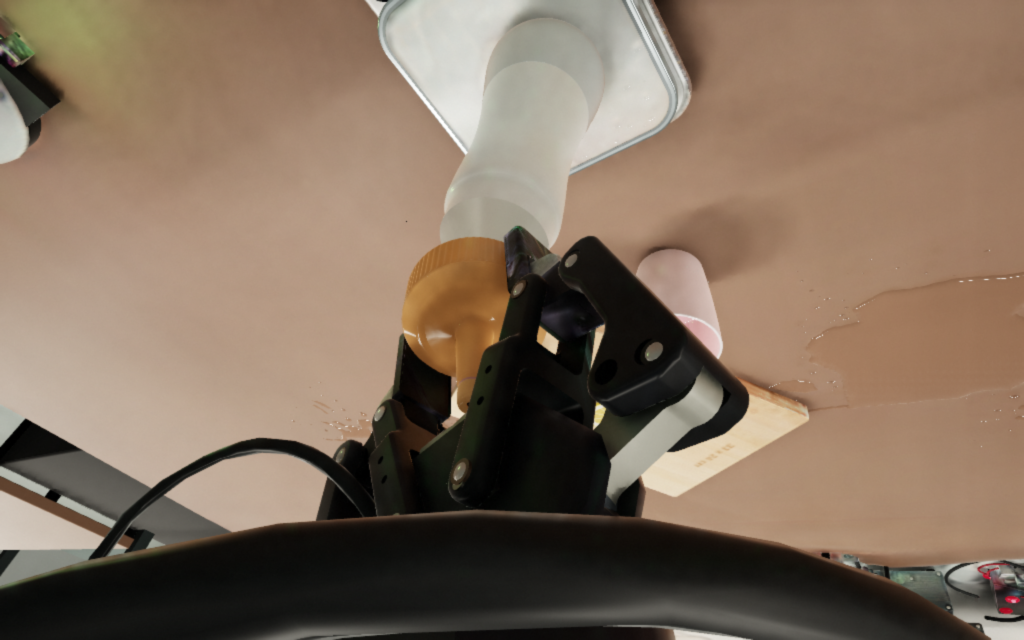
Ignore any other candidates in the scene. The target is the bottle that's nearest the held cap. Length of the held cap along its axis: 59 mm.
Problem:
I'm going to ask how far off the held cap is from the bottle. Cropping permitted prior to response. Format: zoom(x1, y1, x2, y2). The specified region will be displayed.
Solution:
zoom(360, 120, 720, 480)
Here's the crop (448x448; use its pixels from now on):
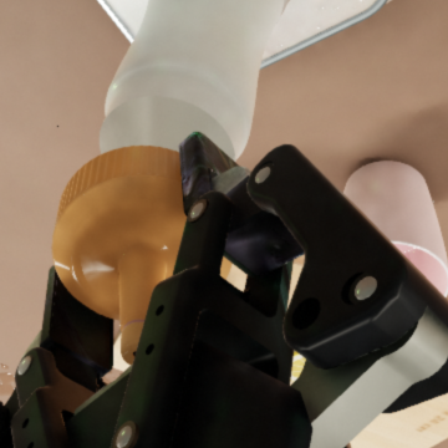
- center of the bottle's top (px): (174, 128)
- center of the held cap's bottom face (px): (144, 222)
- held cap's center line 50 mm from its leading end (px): (139, 329)
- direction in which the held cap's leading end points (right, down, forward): [-0.03, -0.57, 0.82]
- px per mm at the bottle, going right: 2.8
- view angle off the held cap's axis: 33°
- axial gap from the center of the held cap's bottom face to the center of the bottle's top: 4.54 cm
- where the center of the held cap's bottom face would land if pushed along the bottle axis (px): (173, 130)
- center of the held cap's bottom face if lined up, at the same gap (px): (145, 220)
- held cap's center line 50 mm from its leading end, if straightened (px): (102, 357)
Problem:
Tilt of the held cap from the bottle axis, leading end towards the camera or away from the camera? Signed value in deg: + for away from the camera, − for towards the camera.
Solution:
16
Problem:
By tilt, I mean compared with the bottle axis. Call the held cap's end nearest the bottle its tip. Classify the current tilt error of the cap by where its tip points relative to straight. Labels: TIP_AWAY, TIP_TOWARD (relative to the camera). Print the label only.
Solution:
TIP_AWAY
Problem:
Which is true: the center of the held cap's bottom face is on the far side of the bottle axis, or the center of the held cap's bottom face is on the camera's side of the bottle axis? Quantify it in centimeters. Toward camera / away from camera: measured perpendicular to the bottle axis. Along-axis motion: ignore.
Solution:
far side, 0.11 cm
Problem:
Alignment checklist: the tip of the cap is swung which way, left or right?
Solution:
left
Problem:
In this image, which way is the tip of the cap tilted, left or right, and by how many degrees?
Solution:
Left, 8 degrees
